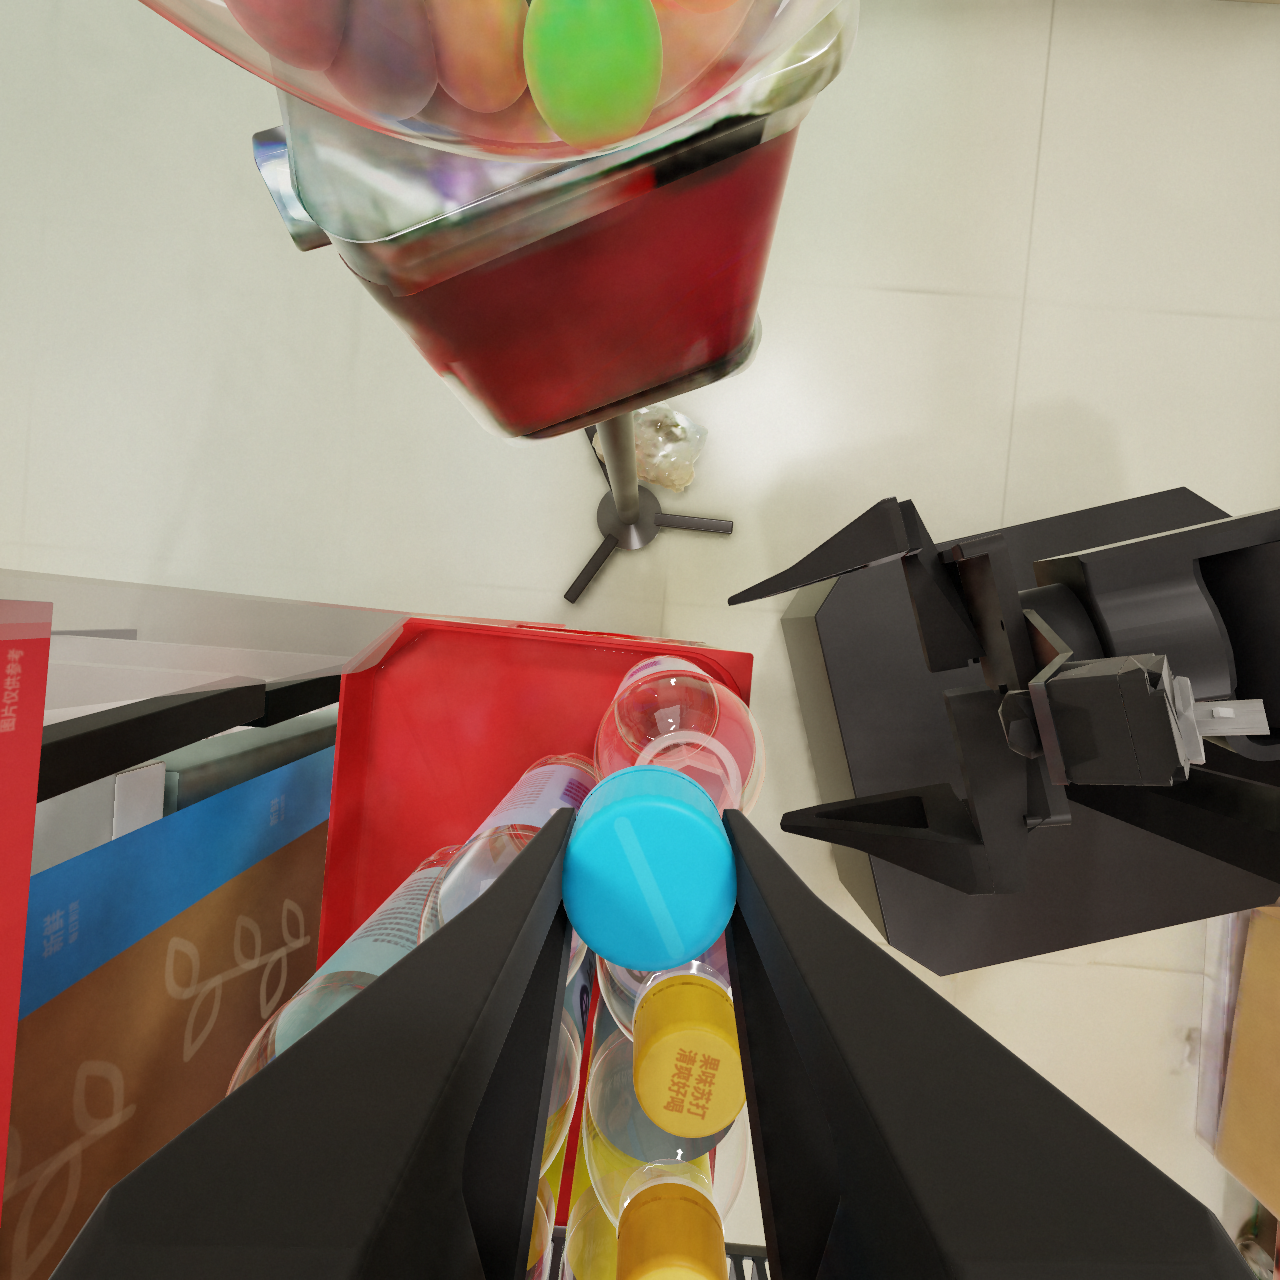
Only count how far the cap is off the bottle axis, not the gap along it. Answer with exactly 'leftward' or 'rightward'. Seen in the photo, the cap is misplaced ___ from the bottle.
leftward

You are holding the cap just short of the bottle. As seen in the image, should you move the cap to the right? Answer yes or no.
Yes

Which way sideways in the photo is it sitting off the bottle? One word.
left

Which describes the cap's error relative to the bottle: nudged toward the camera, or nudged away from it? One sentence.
It's nudged toward the camera.
